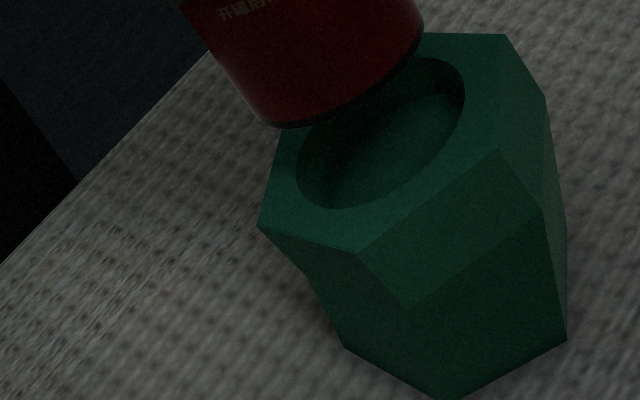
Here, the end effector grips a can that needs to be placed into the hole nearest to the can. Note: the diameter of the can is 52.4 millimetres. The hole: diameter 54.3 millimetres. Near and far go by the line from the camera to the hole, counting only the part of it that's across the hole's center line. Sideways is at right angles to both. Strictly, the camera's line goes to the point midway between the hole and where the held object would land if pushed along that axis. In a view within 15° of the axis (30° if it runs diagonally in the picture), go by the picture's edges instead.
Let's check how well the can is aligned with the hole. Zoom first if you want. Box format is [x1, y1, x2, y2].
[190, 0, 530, 340]
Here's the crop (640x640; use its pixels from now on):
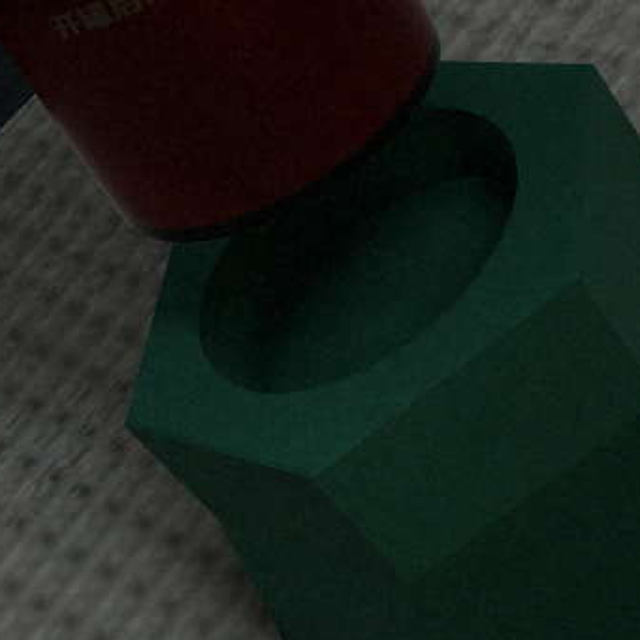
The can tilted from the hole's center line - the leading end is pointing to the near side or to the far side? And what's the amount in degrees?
1° to the near side
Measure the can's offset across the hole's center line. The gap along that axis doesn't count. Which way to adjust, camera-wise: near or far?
Near.
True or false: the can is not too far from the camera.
False
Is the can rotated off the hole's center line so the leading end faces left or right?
Left
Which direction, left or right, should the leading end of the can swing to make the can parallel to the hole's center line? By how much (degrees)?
6° right
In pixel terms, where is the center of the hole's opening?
(351, 245)
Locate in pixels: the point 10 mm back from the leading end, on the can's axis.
(243, 66)
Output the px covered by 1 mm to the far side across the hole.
3.8
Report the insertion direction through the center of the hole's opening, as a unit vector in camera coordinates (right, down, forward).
[0.56, 0.61, 0.56]
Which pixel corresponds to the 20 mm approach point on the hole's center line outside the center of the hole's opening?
(276, 152)
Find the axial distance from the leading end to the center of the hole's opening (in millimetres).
19
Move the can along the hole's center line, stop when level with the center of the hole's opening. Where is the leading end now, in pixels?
(345, 206)
